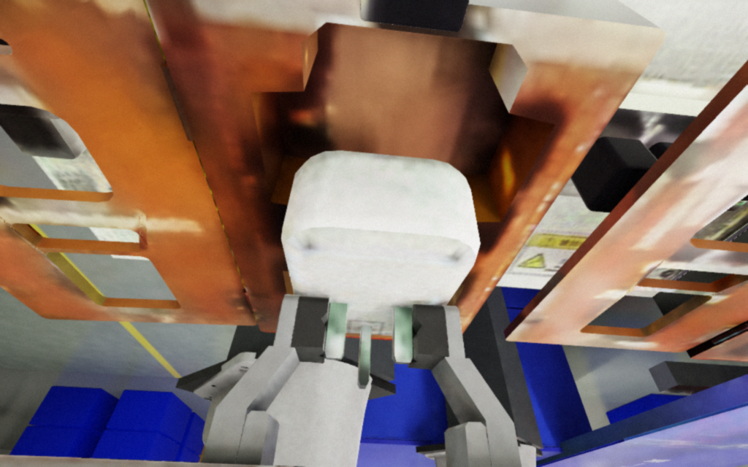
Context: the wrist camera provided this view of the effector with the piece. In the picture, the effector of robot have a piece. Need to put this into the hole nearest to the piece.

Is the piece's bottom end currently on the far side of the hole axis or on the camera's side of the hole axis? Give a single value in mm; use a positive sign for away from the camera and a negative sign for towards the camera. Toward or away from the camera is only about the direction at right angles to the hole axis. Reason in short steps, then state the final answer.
Leading end at (375, 226), hole at (396, 168)
Gap along the axis ≈ 6.2 mm
Pushed straight in, it lands at (375, 215)
Its miss has a component of 46.3 px away from the camera
Scale that way ≈ 1.99 px/mm
Offset = 46.3 / 1.99 = 23.3 mm
So: 23.3
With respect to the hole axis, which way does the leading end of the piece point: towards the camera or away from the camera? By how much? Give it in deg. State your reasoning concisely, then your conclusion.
If it were straight, the piece would be seen about 48° from end-on
It's seen about 54° from end-on
Its tail end leans 54 - 48 = 6° away from the camera, so its leading end points towards the camera
So: towards, 6 degrees
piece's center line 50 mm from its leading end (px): (369, 359)
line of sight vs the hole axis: 38 degrees
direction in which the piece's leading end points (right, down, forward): [0.03, -0.82, 0.57]
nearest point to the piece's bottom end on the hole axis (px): (396, 180)
